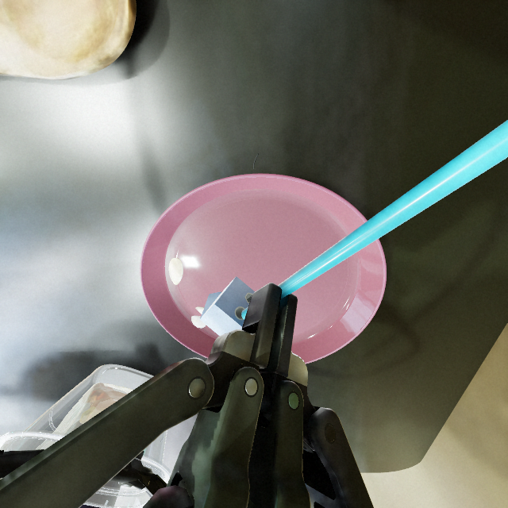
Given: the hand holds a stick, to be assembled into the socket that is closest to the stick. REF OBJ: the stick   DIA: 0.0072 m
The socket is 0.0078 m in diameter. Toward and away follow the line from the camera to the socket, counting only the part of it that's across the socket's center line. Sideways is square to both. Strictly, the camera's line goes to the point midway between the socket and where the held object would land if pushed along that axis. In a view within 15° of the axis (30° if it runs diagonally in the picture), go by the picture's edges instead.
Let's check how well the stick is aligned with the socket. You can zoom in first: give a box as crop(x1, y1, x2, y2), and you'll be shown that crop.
crop(190, 260, 290, 360)
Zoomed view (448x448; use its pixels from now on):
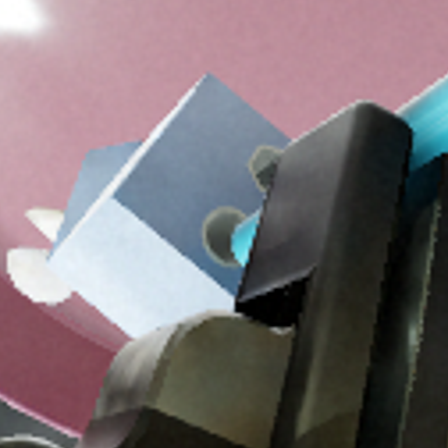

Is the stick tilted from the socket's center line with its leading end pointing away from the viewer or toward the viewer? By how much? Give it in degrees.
4 degrees toward

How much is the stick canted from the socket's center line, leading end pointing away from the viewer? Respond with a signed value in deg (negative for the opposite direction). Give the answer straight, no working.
-4

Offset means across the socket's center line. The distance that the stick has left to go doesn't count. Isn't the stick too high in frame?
No

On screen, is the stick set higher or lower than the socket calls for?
lower
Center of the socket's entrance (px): [229, 236]
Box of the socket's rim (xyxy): [206, 211, 252, 262]
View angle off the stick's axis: 36 degrees
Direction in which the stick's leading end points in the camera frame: [-0.53, 0.55, 0.65]
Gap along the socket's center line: 3.7 mm
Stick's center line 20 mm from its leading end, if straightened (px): [317, 199]
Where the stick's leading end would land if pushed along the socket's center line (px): [239, 255]
